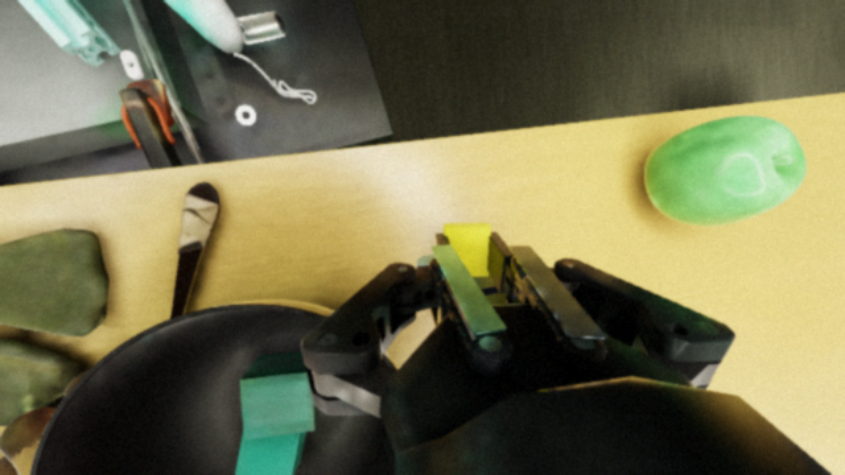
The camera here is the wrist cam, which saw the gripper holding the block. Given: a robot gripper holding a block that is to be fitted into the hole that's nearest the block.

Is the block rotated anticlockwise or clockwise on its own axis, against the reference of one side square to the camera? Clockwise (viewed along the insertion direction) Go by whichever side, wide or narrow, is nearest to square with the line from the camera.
anticlockwise
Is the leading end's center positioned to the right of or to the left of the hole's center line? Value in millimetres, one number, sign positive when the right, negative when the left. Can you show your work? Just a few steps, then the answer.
Leading end at (465, 274), hole at (493, 290)
Gap along the axis ≈ 13.5 mm
Pushed straight in, it lands at (468, 294)
Its miss has a component of 25.5 px to the left
Scale that way ≈ 1.57 px/mm
Offset = 25.5 / 1.57 = 16.2 mm
=> -16.2
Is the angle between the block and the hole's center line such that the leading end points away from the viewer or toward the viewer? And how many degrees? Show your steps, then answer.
If it were straight, the block would be seen about 76° from end-on
It's seen about 71° from end-on
Its rear end leans 76 - 71 = 5° toward the viewer, so its leading end points away from the viewer
=> away, 5 deg
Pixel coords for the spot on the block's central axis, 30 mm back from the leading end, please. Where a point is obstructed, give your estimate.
(466, 228)
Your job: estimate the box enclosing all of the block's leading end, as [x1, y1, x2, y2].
[443, 271, 488, 277]
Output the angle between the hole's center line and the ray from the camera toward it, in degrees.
72 deg
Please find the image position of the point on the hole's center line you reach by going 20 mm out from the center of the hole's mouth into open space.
(489, 260)
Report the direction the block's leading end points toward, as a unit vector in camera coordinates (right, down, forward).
[0.01, 0.98, 0.20]
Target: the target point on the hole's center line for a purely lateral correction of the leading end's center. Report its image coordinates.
(490, 270)
